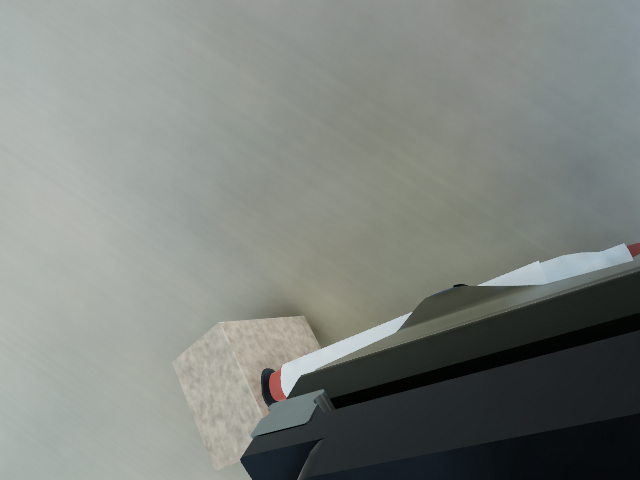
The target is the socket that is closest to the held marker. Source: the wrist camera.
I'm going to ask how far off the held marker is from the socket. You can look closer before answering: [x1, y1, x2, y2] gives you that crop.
[210, 370, 310, 470]
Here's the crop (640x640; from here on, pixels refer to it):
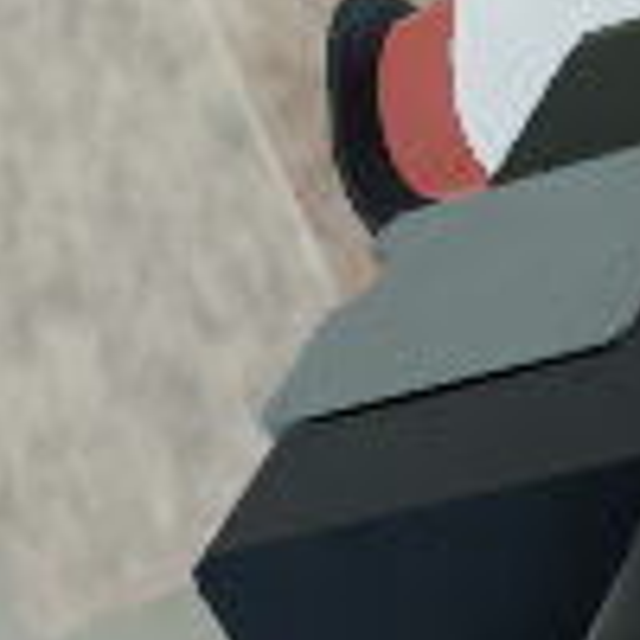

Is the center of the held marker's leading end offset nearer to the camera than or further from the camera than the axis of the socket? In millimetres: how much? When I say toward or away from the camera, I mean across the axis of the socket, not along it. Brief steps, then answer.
Leading end at [423, 117], socket at [429, 136]
Gap along the axis ≈ 5.1 mm
Pushed straight in, it lands at [361, 161]
Its miss has a component of 71.9 px nearer to the camera
Scale that way ≈ 11.49 px/mm
Offset = 71.9 / 11.49 = 6.3 mm
Answer: 6.3 mm nearer

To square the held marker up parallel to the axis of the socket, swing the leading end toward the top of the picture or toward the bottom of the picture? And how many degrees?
12° down

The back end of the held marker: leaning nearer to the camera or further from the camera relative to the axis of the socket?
further
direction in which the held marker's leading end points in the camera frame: [-0.83, 0.42, 0.38]
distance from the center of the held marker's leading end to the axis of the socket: 6.3 mm
